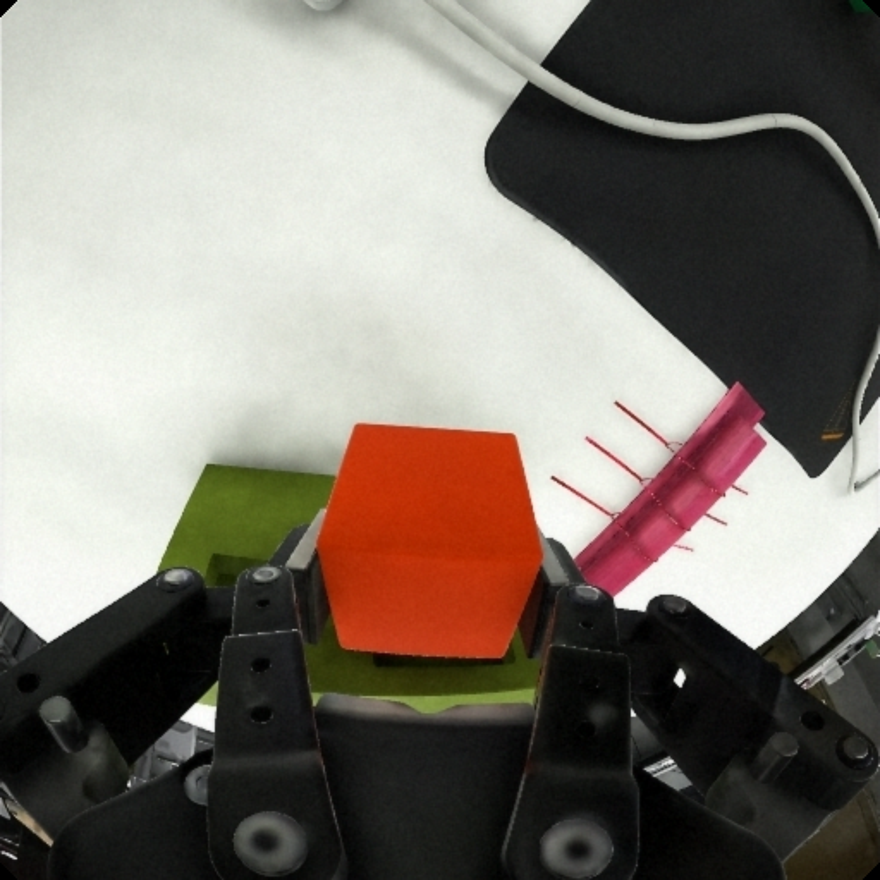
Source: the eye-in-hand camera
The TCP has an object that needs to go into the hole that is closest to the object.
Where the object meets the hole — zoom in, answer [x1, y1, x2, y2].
[240, 390, 590, 740]
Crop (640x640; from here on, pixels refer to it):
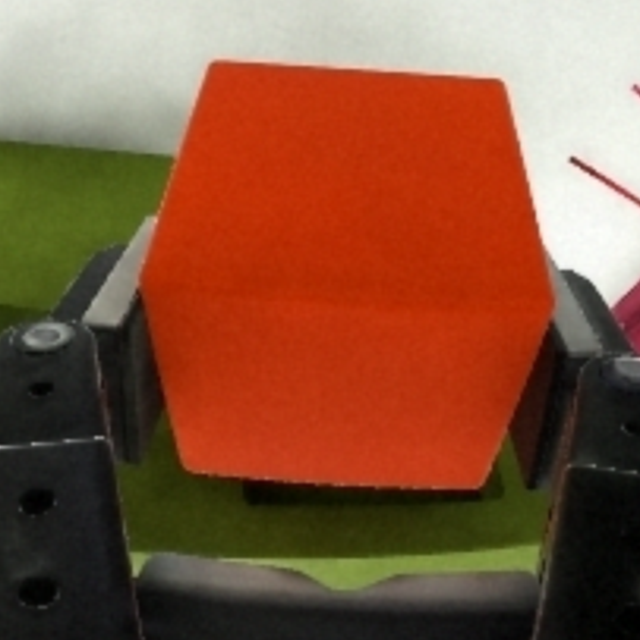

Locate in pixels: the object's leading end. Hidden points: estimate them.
(338, 368)

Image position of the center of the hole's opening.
(365, 397)

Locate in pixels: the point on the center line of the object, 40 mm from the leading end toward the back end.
(350, 210)

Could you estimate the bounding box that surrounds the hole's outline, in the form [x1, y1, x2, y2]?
[242, 300, 506, 505]

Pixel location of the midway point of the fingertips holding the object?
(344, 276)

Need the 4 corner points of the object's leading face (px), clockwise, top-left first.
(222, 261), (463, 276), (484, 492), (181, 475)

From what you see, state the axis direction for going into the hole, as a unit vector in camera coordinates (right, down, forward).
[-0.17, 0.82, 0.54]

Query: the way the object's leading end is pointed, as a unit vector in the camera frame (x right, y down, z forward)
[-0.07, 0.83, 0.56]

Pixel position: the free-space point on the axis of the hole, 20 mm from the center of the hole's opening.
(383, 340)

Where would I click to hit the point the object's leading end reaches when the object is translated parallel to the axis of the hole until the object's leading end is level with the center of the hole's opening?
(324, 422)

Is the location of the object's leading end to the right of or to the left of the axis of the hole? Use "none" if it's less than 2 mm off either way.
left

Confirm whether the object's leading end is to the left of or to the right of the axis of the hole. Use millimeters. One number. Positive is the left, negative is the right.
6.6

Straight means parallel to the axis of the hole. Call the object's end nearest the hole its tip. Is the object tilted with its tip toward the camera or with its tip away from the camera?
It's tilted 2° with its tip away from the camera.

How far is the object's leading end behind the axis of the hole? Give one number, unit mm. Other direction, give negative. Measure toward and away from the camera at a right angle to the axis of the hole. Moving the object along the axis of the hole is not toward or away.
-8.8

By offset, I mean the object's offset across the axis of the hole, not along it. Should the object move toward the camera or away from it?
away

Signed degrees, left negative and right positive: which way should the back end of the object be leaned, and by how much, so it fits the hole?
+6°

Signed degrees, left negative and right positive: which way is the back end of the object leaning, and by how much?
-6°

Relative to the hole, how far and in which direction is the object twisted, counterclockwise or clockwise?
It's twisted 7° clockwise.

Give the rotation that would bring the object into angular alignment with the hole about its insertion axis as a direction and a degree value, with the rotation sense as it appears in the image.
anticlockwise 7 deg

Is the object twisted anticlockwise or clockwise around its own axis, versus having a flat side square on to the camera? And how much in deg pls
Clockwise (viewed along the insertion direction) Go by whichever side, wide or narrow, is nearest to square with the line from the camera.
anticlockwise, 1°

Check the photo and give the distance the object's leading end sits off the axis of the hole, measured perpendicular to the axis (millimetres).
11.0 mm
